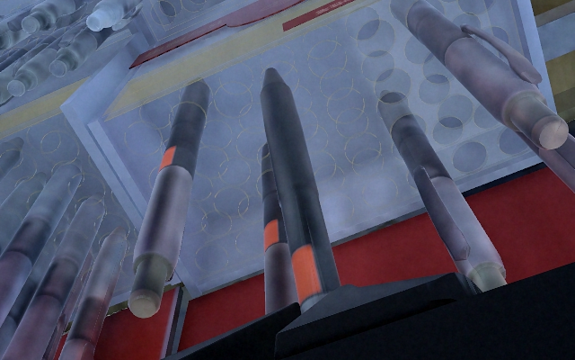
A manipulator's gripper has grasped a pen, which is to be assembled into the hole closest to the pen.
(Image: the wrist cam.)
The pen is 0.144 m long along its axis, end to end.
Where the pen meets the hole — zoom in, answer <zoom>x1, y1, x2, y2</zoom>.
<zoom>200, 10, 320, 130</zoom>
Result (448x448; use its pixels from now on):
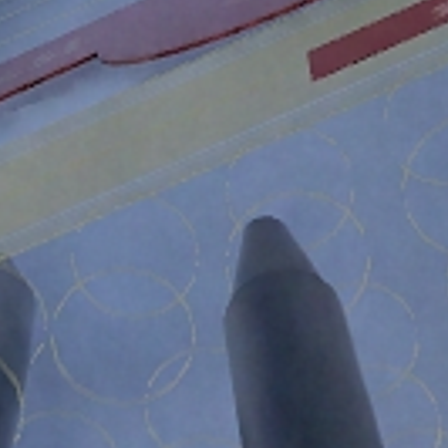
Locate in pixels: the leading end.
[262, 227]
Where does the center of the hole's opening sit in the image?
[297, 264]
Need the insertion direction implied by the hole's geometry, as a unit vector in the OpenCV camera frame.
[-0.03, -0.40, 0.91]
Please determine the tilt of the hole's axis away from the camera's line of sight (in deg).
14.2
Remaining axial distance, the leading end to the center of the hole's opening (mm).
Unclear when looking along the axis: probably 0 to 12 mm. A side view would help.
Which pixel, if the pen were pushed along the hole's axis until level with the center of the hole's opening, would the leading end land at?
[262, 218]
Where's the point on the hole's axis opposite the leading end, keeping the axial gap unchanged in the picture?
[298, 275]
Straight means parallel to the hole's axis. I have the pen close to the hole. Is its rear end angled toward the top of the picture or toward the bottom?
Bottom
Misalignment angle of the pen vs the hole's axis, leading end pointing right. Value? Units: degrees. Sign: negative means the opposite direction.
-6.7
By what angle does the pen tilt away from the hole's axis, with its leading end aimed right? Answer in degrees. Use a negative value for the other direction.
-6.7
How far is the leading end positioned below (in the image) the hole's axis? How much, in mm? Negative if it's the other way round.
-4
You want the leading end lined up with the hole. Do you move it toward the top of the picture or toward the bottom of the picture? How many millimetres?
4 mm down
